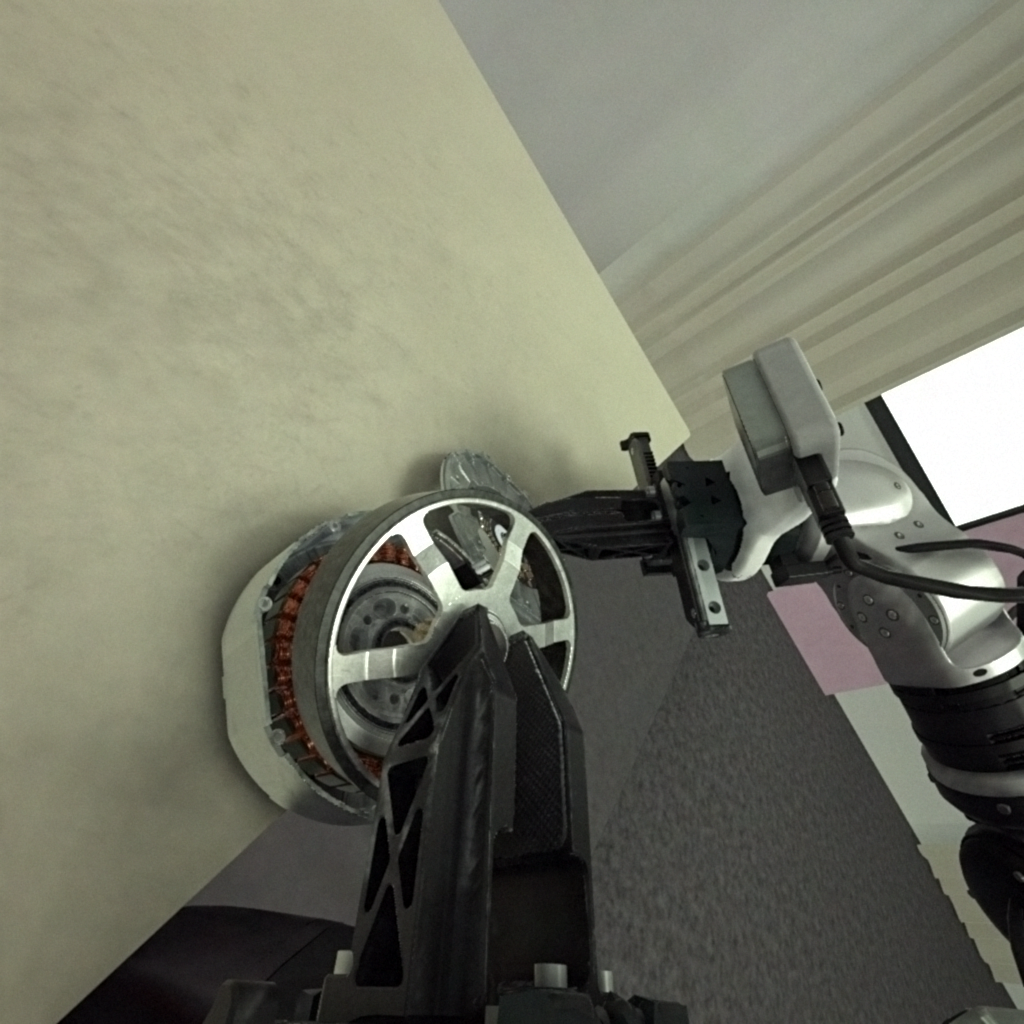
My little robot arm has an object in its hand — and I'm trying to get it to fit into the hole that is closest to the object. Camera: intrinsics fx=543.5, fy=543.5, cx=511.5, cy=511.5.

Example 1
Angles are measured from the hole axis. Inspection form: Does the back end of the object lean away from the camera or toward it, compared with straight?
The back end leans 12° toward the camera.
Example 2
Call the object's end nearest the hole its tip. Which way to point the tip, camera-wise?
Toward the camera.
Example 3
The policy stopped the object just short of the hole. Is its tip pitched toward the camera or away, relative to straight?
Its tip is pitched away from the camera.
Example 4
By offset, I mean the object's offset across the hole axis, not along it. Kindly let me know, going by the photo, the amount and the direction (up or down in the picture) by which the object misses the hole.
Up, 2.7 mm
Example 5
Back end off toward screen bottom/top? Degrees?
Toward screen bottom, 19°
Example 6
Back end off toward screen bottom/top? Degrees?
Toward screen bottom, 19°
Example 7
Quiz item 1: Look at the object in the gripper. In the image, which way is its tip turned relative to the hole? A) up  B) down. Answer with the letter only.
A
